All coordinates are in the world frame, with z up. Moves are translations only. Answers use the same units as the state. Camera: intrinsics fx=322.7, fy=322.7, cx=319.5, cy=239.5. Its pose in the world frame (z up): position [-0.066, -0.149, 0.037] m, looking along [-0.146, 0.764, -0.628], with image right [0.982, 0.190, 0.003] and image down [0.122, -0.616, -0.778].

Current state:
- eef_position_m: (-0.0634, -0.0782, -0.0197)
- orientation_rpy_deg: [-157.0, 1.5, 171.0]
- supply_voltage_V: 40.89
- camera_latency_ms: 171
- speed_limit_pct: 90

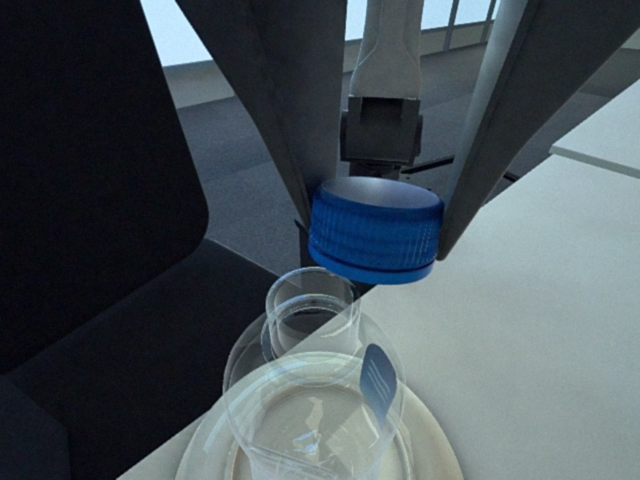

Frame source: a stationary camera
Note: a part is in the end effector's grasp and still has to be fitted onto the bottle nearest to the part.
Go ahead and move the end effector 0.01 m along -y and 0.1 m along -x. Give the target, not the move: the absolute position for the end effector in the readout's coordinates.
(-0.1634, -0.0882, -0.0197)
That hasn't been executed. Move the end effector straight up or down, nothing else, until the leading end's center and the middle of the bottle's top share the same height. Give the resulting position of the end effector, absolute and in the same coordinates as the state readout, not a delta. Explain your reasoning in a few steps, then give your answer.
Now at (-0.0634, -0.0782, -0.0197)
Move by (0.0000, 0.0000, -0.0144)
x: -0.0634 + 0.0000 = -0.0634
y: -0.0782 + 0.0000 = -0.0782
z: -0.0197 - 0.0144 = -0.0341
=> (-0.0634, -0.0782, -0.0341)
